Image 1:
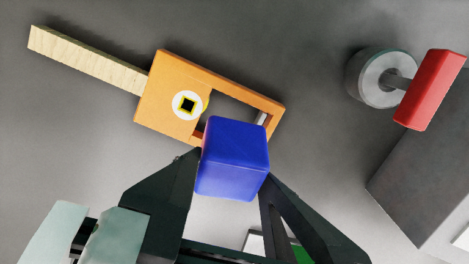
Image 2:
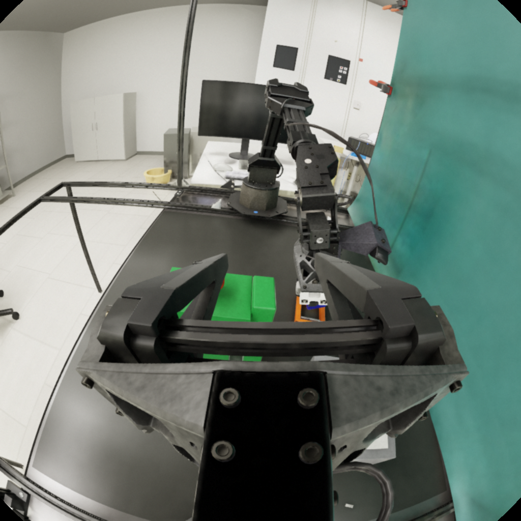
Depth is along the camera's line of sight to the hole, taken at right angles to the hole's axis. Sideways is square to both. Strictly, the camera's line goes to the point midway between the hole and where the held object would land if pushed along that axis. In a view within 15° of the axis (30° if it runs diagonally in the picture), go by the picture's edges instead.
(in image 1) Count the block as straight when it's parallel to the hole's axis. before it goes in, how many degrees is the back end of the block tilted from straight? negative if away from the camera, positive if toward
-22.3°
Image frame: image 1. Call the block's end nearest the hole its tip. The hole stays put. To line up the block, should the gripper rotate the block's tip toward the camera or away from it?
Rotate the tip 22.3° away from the camera.
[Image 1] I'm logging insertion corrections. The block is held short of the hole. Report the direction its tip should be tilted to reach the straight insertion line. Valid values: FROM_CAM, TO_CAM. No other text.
FROM_CAM
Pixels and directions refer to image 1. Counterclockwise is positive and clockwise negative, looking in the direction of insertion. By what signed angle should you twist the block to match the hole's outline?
-9.8°
